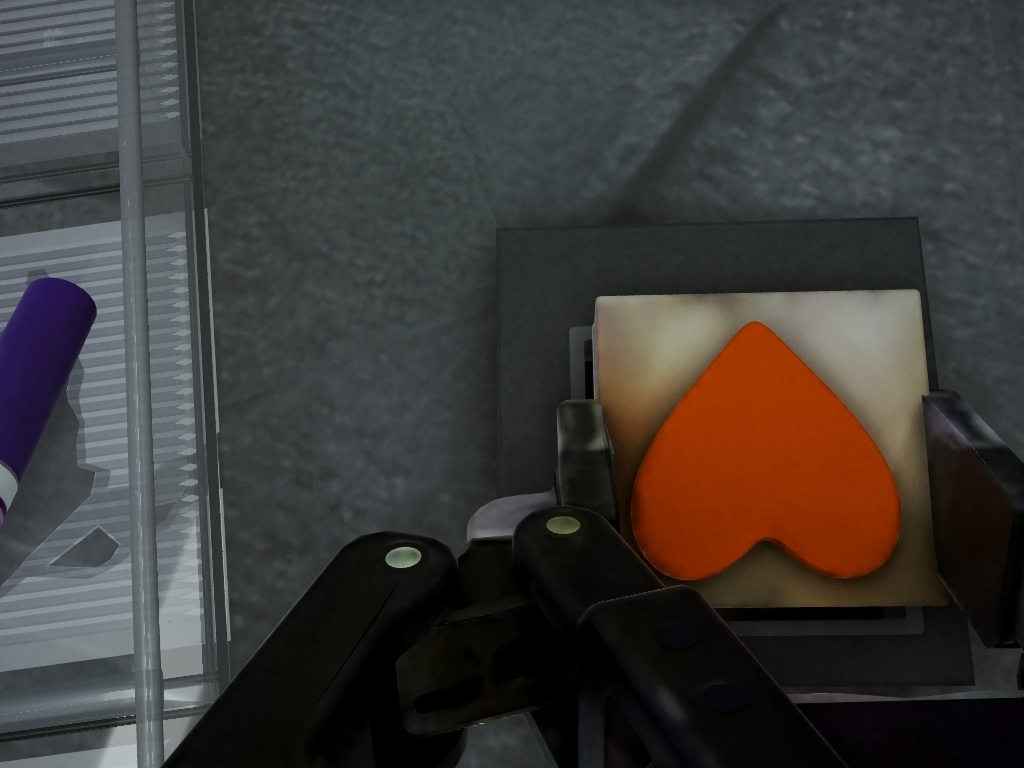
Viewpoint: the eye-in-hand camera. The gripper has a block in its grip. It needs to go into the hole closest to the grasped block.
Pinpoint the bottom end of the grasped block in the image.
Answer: (745, 461)
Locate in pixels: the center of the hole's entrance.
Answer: (738, 473)
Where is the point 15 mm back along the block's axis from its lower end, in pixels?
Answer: (762, 447)
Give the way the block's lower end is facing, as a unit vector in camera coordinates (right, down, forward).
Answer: [0.04, 0.21, 0.98]
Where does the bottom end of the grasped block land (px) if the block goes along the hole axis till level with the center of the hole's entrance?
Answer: (739, 469)
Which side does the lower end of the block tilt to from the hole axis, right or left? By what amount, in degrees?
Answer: 0°
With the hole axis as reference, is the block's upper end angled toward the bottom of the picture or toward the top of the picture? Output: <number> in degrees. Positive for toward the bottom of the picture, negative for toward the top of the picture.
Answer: 4
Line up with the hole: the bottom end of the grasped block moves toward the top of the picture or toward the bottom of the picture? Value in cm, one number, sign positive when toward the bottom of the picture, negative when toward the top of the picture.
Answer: 0.07
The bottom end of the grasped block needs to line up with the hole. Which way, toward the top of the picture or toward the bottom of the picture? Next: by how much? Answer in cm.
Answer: 0.07 cm down
